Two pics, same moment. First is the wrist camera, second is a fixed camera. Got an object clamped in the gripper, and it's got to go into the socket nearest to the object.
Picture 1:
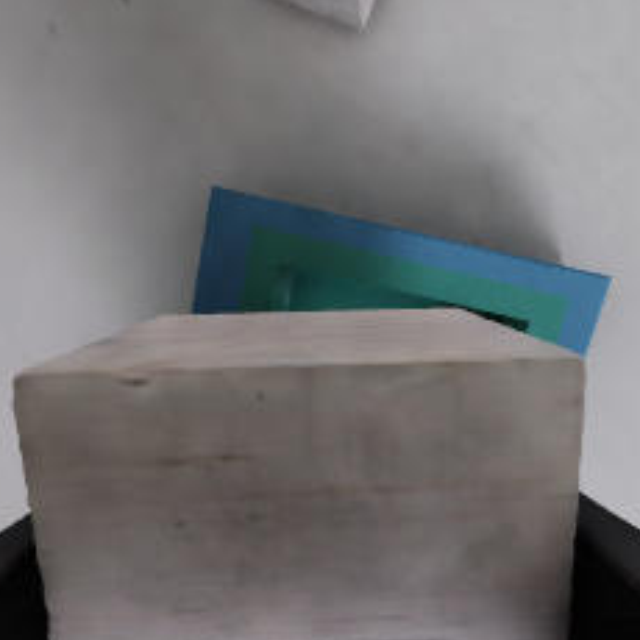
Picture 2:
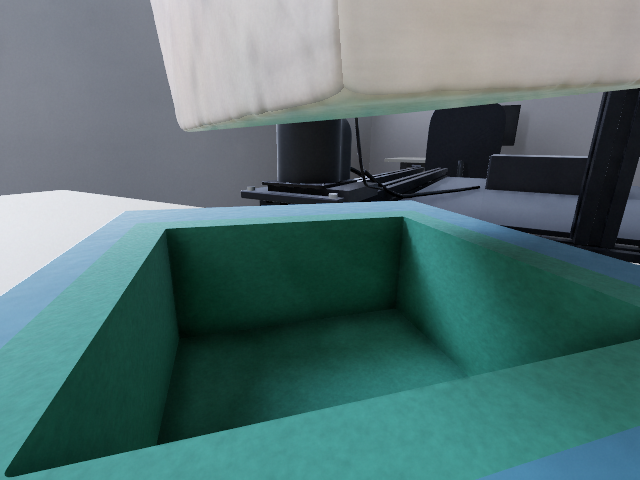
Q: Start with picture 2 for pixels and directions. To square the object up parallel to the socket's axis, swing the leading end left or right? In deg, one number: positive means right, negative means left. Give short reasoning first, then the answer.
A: Leading end at (389, 112)
10 mm back along its center line: (389, 62)
If it were straight, that would be at (393, 63)
The difference has a component of 4.3 px left
At about 4.67 px/mm, that's 4.3 / 4.67 = 0.9 mm
Its tail end leans asin(0.9 / 10) = 5° that way, so its leading end points right
Answer: -5
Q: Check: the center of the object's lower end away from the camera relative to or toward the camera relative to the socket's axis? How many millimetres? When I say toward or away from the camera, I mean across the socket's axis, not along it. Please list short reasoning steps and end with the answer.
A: Picture 2: leading end at (389, 112), socket at (336, 260)
Picture 1: leading end at (315, 449), socket at (373, 409)
Let g be the gap along the axis, d the offset away from picture 2's camera, and s the offset to the right in picture 2
s ≈ 10.4 mm
In picture 2 it looks 34.1 mm out along the axis: 0.94 g + 0.34 d - 0.03 s = 34.1
In picture 1 it looks 13.0 mm out along the axis: 0.26 g + 0.83 d - 0.5 s = 13.0
Solving: g = 32.3 mm, d = 11.8 mm
Answer: Away, 11.8 mm
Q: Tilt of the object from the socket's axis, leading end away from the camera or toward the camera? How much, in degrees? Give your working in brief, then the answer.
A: If it were straight, the object would be seen about 96° from end-on
It's seen about 91° from end-on
Its tail end leans 96 - 91 = 5° toward the camera, so its leading end points away from the camera
Answer: Away, 5 deg
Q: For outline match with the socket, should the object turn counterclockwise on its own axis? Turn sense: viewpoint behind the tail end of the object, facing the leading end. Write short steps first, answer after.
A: Across its leading end, its midline runs from (213, 126) to (496, 103)
Matched to the socket, that would run from (208, 128) to (529, 99)
So it's rolled about 14° counterclockwise
Answer: No
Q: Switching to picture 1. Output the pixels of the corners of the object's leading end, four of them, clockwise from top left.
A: (162, 315), (458, 306), (452, 568), (186, 577)
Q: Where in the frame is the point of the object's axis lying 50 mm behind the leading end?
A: (313, 529)
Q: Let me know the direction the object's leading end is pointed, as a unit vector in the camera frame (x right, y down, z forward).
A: [-0.02, -0.22, 0.97]
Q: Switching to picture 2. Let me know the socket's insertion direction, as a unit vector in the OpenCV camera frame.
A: [-0.01, 0.96, 0.28]
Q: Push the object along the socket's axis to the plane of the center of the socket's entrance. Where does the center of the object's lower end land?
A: (380, 247)
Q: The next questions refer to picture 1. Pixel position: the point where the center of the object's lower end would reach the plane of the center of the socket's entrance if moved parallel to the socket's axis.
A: (327, 417)
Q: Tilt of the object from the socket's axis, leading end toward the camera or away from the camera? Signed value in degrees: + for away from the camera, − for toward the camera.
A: +2
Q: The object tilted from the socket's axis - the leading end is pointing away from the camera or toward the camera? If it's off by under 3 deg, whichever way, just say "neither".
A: neither
